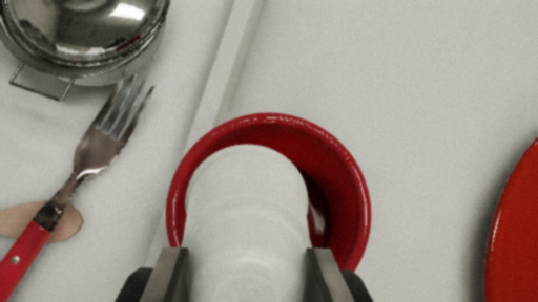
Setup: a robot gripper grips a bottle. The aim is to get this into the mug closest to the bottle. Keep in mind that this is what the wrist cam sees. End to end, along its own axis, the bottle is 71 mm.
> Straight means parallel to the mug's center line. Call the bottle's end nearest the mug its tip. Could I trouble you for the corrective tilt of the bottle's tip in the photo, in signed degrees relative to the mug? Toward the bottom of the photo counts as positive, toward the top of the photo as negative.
+26.6°
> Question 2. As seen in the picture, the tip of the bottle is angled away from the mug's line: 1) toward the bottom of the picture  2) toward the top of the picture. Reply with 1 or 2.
2
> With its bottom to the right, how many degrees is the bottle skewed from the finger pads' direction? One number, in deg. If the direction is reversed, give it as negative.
0.0
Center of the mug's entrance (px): (268, 210)
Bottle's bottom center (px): (247, 202)
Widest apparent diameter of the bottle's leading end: 122 px
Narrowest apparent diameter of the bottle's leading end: 113 px
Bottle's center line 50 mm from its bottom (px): (246, 265)
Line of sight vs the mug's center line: 5.2°
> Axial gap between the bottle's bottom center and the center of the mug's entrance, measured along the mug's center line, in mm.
Can't tell exactly when looking along the axis: about 32 to 57 mm. A side view would settle it.
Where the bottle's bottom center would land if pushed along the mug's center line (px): (246, 210)
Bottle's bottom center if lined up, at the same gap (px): (272, 203)
